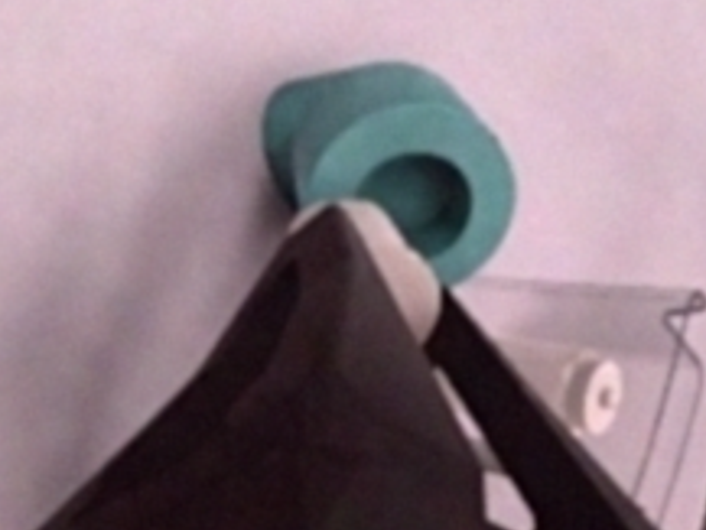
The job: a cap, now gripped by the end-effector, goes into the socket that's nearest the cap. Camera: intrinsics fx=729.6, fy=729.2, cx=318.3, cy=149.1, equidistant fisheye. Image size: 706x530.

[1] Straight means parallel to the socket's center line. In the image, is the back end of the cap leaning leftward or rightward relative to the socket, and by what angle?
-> Rightward, 5°
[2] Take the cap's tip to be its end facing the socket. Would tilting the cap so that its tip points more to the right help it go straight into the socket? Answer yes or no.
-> yes
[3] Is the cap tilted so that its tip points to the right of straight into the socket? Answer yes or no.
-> no
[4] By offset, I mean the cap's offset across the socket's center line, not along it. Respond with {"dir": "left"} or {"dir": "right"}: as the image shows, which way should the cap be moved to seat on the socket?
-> {"dir": "right"}
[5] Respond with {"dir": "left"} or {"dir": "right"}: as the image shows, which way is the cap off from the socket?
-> {"dir": "left"}
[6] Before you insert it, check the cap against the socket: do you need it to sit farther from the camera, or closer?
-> Closer
